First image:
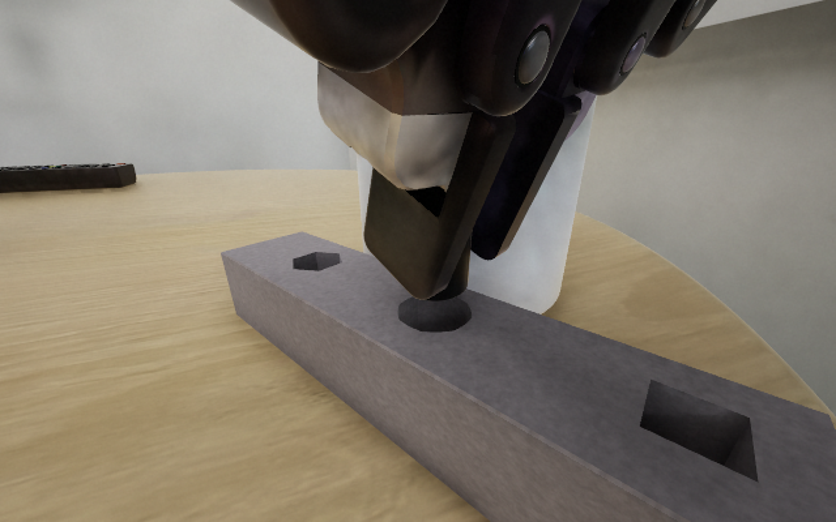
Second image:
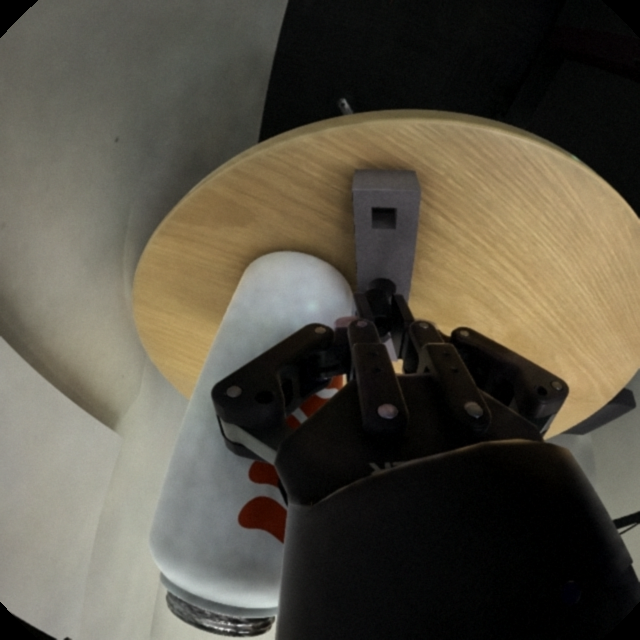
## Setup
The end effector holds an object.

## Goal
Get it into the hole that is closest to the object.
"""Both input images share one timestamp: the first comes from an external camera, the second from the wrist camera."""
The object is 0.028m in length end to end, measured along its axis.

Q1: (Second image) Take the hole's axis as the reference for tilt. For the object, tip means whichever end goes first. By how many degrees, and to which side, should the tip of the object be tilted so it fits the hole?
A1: 7° to the right
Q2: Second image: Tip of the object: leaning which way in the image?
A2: Left
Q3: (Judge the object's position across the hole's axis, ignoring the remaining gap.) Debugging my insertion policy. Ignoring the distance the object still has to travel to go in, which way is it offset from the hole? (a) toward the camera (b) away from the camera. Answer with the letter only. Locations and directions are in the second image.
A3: b
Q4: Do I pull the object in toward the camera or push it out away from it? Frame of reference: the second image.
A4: Pull it in toward the camera, 2.3 mm.
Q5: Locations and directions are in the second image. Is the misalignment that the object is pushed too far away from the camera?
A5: Yes
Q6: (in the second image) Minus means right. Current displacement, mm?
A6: 4.1 mm
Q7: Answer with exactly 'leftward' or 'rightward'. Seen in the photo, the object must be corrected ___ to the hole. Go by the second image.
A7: rightward
